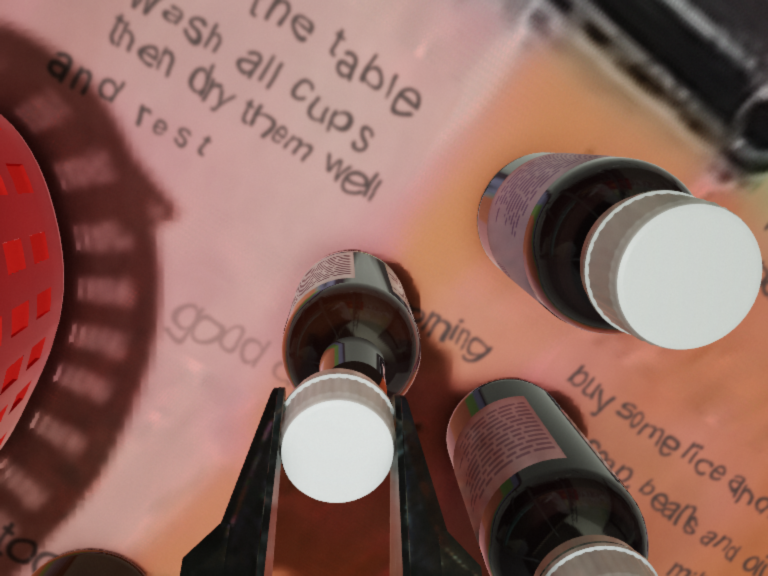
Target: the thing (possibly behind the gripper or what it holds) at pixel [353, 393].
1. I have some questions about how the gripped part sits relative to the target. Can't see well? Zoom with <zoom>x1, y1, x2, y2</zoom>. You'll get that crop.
<zoom>230, 320, 430, 520</zoom>
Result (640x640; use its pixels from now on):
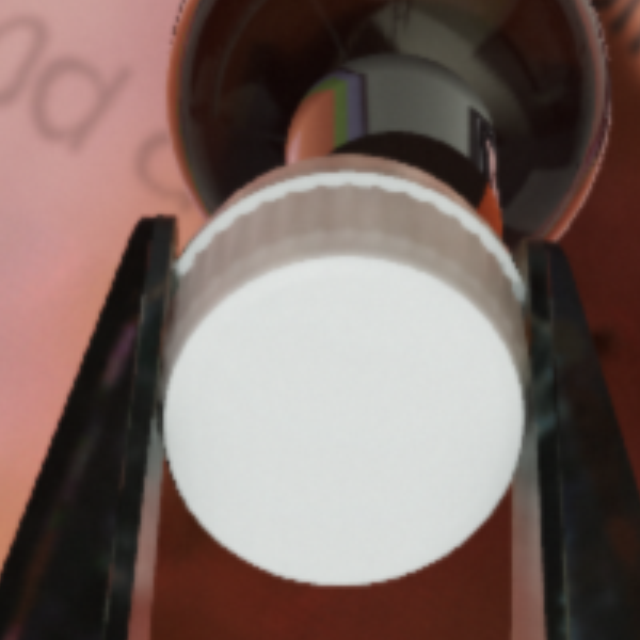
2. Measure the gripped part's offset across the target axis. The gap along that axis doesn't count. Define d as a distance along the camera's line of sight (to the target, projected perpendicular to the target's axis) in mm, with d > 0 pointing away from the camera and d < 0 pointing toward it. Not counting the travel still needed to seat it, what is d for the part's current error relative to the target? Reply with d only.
1.6
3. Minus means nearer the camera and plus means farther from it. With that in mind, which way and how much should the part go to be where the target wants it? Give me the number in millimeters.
-1.6 mm
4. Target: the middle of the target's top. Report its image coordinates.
(394, 233)
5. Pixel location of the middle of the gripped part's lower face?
(345, 311)
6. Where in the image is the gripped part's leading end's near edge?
(343, 150)
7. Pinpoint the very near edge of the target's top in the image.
(394, 129)
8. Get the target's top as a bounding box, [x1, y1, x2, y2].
[286, 131, 501, 333]
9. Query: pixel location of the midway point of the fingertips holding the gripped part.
(350, 232)
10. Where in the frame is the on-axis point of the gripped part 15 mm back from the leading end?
(344, 423)
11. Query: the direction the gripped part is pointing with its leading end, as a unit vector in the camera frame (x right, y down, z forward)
[-0.06, -0.23, 0.97]
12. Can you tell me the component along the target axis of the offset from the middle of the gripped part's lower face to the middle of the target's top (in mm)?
9.0 mm
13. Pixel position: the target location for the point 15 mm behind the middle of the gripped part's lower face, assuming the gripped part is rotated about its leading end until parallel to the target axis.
(343, 420)
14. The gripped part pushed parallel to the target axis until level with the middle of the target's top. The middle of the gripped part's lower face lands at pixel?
(346, 256)
